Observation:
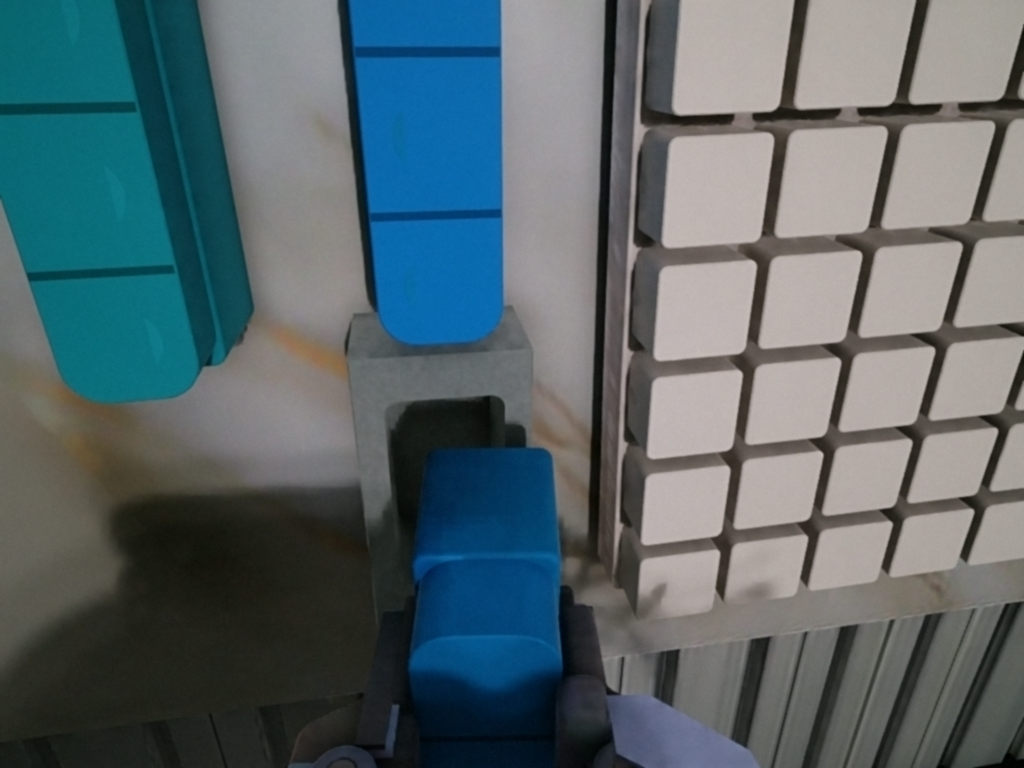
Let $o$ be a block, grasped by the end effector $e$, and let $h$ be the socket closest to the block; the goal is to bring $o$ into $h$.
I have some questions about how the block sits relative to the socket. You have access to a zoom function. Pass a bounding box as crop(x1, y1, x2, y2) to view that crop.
crop(220, 188, 800, 768)
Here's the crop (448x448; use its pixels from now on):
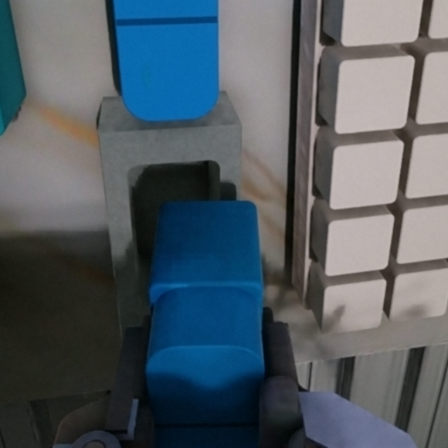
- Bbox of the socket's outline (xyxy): [125, 159, 220, 307]
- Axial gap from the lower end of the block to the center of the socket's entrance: 21.5 mm
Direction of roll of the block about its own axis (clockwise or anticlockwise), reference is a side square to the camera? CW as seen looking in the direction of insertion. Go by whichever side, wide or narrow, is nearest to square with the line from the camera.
Anticlockwise
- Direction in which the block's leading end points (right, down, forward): [-0.01, -0.50, 0.86]
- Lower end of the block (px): (209, 273)
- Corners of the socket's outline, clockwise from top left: (125, 166), (220, 159), (220, 298), (138, 307)
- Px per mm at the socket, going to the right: 2.6
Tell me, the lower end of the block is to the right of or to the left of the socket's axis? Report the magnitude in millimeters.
Right, 9.6 mm
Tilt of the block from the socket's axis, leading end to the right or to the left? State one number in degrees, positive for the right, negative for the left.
8.7
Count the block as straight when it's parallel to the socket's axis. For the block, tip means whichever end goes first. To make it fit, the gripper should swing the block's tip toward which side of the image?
Left
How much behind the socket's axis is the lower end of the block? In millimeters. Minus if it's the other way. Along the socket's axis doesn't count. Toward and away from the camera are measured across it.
2.7
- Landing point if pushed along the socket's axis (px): (202, 238)
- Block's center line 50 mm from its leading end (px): (207, 402)
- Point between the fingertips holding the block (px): (208, 344)
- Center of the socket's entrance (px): (177, 237)
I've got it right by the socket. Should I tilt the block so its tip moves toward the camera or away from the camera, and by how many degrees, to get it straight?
Tip away from the camera, 3.1°
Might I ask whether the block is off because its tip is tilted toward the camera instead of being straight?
Yes
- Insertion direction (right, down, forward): [-0.16, -0.44, 0.89]
